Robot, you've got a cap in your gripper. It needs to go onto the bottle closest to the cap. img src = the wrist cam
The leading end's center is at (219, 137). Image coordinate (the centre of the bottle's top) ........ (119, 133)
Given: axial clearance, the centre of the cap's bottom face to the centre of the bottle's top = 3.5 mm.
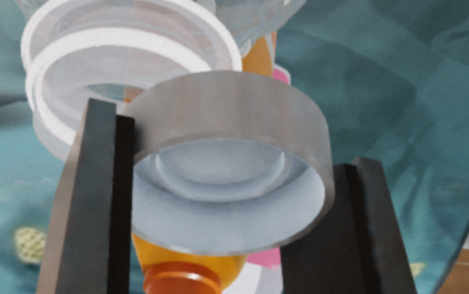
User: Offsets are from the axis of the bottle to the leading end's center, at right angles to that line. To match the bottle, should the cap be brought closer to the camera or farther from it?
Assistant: Farther
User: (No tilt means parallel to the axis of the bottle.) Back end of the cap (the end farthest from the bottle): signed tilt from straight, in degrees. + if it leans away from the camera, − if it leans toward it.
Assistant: -2°
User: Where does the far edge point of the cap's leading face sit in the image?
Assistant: (207, 196)
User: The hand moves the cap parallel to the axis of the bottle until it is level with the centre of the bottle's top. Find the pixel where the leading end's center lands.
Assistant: (220, 120)
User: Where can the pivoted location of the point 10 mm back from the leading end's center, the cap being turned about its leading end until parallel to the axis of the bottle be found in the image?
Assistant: (215, 189)
